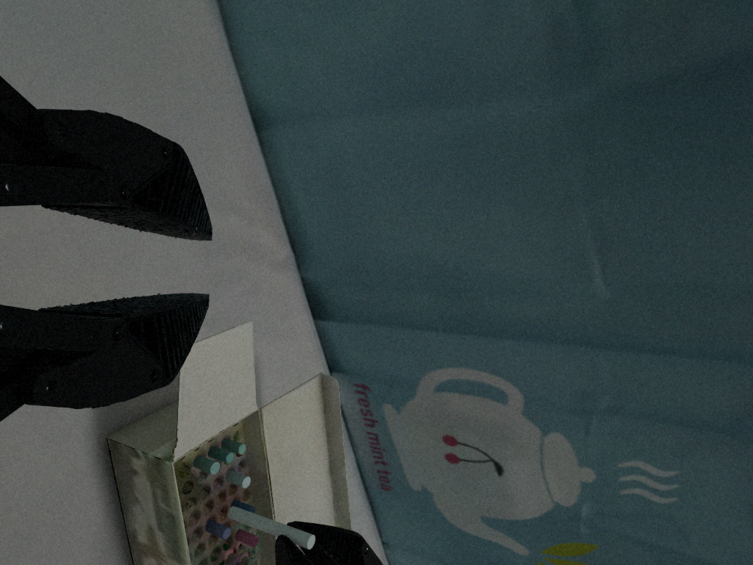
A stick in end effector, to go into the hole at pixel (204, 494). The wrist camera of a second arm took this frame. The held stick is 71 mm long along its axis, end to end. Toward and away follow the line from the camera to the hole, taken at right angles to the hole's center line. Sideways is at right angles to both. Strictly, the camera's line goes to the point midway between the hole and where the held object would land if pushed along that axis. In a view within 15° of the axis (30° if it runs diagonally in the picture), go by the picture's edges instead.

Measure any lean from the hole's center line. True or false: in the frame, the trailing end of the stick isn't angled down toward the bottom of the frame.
True
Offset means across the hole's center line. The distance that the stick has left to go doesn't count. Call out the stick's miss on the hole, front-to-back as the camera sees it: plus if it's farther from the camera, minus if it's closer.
+3.2 mm
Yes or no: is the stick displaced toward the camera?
No
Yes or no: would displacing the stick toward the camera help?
Yes
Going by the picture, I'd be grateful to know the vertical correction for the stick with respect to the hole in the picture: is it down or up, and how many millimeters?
Up, 3.9 mm
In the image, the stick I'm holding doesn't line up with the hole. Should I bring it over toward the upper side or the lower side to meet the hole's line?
upper
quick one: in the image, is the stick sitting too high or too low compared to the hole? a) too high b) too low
b
